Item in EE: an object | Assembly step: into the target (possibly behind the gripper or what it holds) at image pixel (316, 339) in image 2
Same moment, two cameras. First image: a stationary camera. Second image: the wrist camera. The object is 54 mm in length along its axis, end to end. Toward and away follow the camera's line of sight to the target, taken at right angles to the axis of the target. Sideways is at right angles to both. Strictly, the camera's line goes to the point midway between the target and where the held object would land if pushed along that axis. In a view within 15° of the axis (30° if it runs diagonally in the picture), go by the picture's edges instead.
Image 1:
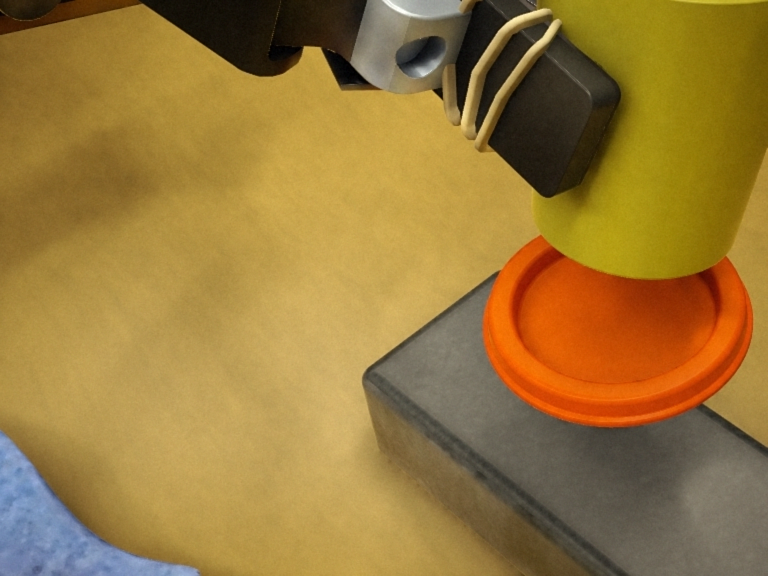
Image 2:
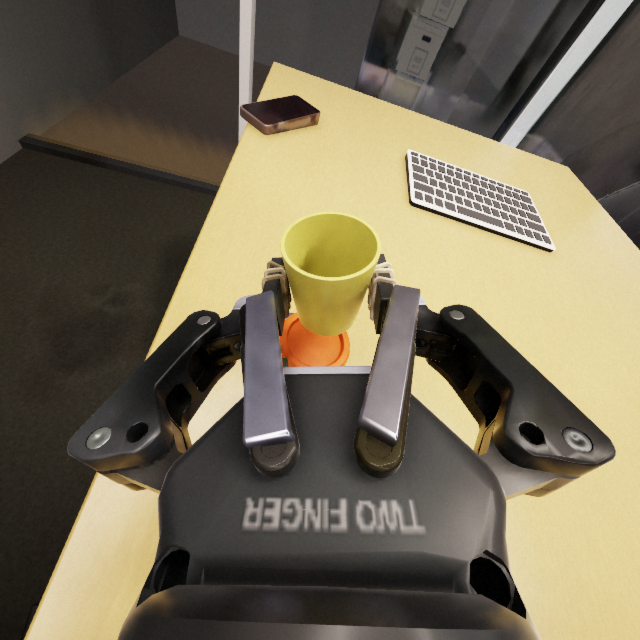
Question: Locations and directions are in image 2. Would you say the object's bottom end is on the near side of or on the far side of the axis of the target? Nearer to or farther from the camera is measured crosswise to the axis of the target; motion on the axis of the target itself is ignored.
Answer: far side
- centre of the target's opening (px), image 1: (614, 302)
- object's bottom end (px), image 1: (632, 220)
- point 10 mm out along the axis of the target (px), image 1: (612, 266)
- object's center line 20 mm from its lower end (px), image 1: (650, 123)
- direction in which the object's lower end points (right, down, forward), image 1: [-0.05, 0.79, 0.61]
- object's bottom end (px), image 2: (327, 311)
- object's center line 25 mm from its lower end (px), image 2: (328, 284)
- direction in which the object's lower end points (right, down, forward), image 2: [-0.01, 0.55, 0.84]
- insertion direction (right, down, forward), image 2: [-0.26, 0.52, 0.82]
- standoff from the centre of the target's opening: 2.60 cm
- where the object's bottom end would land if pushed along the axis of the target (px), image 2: (316, 331)
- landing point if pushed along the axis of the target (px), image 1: (636, 318)
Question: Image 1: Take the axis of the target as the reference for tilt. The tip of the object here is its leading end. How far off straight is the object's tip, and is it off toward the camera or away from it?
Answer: 10.0°, toward the camera
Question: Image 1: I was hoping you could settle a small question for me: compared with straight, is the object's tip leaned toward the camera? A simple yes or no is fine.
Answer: Yes
